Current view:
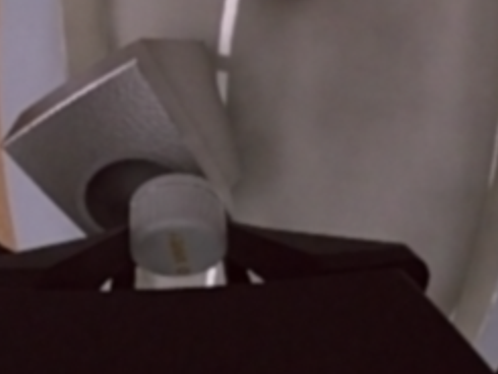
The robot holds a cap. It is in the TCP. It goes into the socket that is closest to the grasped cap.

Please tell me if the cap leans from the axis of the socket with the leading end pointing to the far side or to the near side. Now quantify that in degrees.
7 degrees to the near side

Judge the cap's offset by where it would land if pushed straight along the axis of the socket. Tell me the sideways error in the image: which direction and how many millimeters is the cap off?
Right, 14 mm
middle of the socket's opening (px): (136, 202)
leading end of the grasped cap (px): (176, 206)
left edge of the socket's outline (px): (84, 202)
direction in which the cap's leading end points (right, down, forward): [-0.11, -0.75, 0.65]
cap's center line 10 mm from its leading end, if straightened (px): (178, 228)
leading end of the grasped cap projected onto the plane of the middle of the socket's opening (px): (176, 200)
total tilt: 7 degrees
